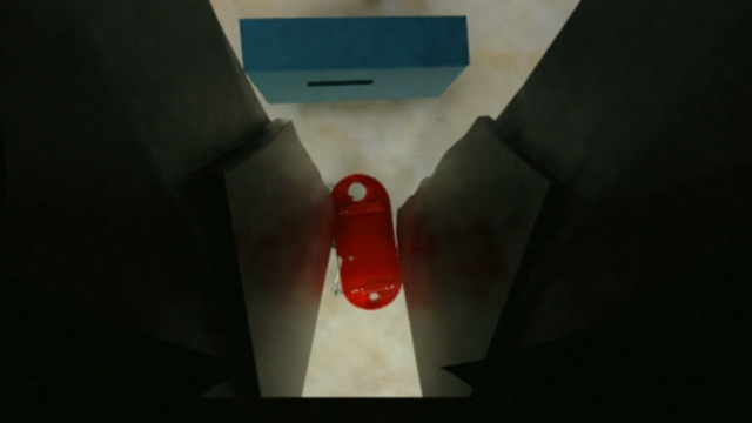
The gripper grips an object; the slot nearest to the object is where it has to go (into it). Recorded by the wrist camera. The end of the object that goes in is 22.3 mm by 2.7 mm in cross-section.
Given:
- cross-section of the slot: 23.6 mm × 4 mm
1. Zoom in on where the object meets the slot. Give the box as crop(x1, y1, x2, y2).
crop(220, 0, 530, 310)
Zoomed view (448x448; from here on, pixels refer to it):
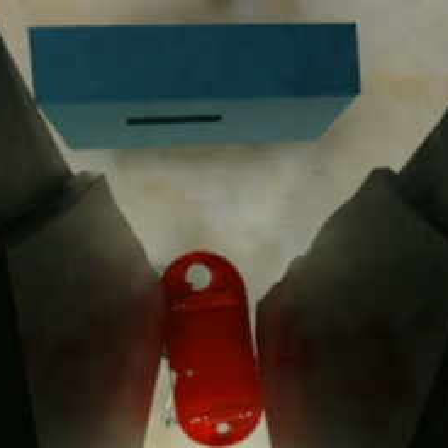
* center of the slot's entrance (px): (174, 120)
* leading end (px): (194, 251)
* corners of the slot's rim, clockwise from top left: (124, 118), (222, 115), (220, 121), (126, 125)
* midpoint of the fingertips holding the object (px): (210, 285)
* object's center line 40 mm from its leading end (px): (219, 410)
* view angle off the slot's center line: 68°
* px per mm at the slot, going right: 4.1
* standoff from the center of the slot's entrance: 32.8 mm
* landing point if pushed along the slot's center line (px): (183, 117)

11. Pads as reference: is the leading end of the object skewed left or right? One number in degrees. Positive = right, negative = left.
-12

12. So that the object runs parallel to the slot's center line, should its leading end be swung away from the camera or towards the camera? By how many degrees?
towards, 1°

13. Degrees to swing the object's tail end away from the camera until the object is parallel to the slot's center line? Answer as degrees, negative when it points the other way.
1

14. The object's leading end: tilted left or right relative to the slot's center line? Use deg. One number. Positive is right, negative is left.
-5

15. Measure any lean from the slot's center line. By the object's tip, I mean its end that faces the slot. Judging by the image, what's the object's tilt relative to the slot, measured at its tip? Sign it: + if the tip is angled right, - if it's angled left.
-5°

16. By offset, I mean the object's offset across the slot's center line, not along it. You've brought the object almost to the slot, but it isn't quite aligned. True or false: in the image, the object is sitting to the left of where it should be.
False

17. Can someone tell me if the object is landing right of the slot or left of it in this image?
It's landing right of it.
